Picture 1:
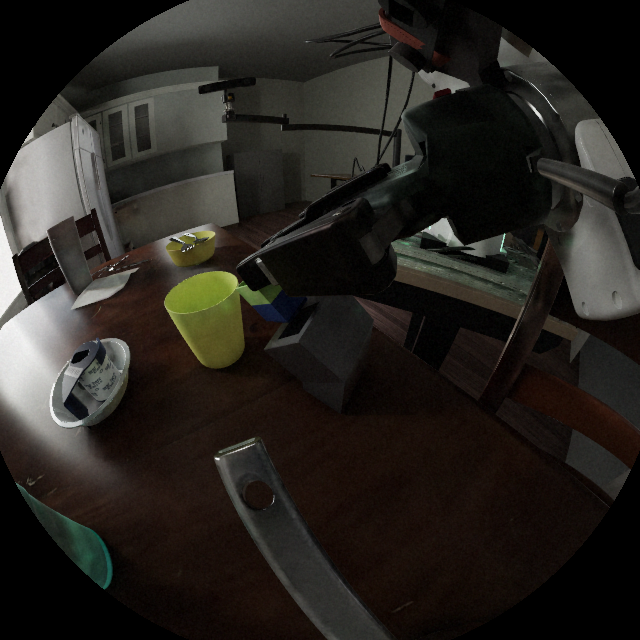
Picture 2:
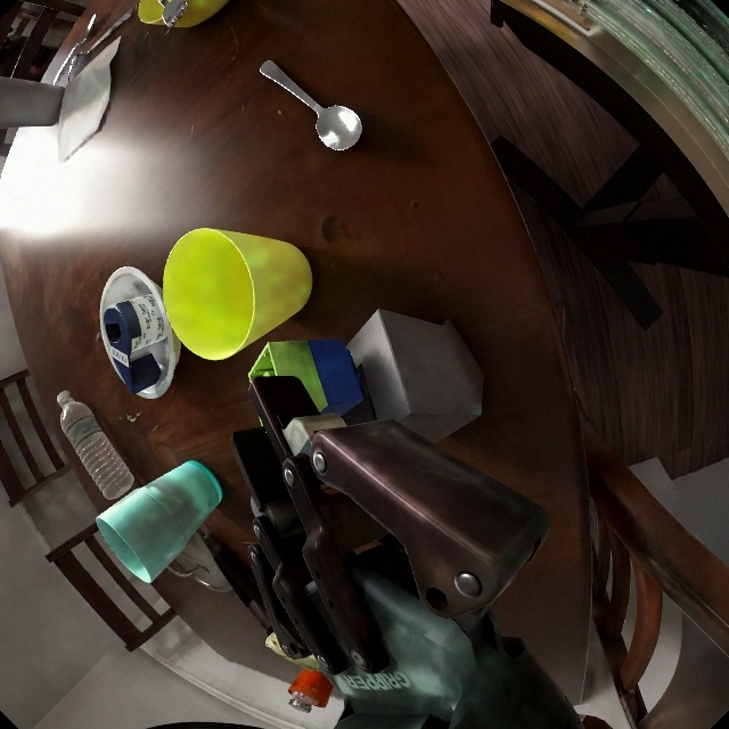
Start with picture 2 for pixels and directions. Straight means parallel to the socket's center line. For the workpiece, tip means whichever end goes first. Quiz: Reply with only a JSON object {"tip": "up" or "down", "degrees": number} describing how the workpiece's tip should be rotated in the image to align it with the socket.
{"tip": "down", "degrees": 11}
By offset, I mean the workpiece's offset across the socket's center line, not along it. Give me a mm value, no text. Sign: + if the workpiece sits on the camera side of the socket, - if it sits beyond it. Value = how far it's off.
1.7
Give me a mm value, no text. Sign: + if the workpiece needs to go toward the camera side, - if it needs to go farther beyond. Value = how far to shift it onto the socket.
-1.7
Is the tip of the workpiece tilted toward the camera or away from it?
away
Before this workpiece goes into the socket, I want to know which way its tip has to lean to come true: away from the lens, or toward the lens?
Toward the lens
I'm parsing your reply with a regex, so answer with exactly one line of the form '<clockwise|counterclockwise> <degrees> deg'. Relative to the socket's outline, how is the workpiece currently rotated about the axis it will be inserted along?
clockwise 5 deg
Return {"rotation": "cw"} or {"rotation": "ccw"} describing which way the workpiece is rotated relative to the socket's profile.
{"rotation": "cw"}
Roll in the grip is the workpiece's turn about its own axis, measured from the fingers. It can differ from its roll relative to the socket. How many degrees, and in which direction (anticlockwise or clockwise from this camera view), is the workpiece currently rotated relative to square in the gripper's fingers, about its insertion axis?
19°, clockwise
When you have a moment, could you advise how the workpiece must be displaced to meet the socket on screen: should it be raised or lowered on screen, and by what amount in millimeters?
Lowered, 12.1 mm
